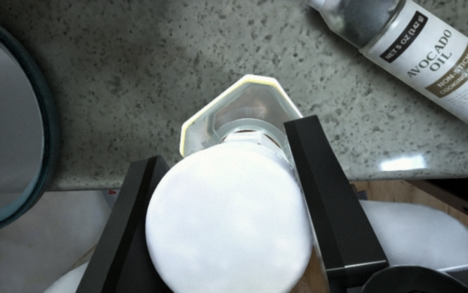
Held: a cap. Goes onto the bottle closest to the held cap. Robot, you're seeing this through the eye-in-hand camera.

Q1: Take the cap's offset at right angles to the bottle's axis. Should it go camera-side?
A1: Yes.
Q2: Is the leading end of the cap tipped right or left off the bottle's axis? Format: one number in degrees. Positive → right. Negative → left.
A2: 4
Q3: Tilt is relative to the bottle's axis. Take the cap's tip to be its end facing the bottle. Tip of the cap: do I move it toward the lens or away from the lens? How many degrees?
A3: Toward the lens, 7°
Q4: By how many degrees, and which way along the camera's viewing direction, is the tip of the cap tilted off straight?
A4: 7° away from the camera
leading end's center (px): [240, 204]
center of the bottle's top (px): [245, 182]
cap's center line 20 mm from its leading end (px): [226, 229]
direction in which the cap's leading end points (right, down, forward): [0.14, -0.03, 0.99]
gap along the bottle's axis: 9.0 mm
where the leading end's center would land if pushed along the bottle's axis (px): [242, 192]
